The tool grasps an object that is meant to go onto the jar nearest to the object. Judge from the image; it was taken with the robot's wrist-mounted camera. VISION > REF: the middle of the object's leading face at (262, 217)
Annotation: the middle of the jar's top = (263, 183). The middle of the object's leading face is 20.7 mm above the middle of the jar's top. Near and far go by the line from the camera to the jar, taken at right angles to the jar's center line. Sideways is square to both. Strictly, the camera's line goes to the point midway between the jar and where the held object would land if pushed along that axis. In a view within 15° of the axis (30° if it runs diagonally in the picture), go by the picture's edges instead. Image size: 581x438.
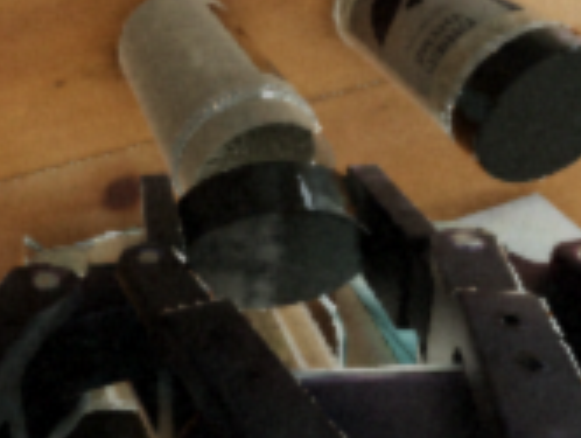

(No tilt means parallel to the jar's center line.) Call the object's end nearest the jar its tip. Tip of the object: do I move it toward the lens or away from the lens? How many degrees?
Away from the lens, 10°
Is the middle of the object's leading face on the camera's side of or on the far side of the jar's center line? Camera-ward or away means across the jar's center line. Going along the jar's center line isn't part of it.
camera's side
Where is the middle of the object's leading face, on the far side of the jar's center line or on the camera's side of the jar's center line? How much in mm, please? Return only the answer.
camera's side, 10.6 mm
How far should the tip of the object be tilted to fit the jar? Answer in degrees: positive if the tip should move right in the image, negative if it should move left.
-17°
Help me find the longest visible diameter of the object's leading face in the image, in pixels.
194 px
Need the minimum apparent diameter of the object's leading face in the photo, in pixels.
103 px
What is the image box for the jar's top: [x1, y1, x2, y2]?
[190, 118, 335, 241]
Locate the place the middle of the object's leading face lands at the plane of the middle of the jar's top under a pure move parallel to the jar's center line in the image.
(232, 166)
